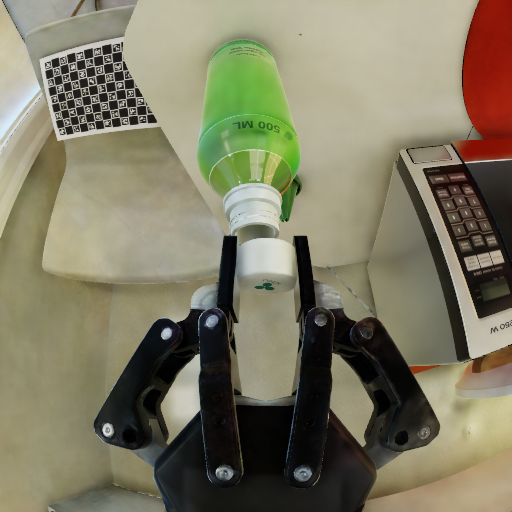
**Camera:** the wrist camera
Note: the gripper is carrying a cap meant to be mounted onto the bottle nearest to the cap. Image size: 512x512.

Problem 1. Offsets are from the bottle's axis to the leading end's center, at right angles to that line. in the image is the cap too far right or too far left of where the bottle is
too far right
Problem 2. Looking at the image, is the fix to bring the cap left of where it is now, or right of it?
The fix is to bring it left.
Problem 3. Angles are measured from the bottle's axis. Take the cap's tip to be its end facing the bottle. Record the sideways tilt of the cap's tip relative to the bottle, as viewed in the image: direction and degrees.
Right, 5°
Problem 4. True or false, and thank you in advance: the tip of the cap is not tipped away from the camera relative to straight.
False
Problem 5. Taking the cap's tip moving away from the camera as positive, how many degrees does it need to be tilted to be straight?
-3°
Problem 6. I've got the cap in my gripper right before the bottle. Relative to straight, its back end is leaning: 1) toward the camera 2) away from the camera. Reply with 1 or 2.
1
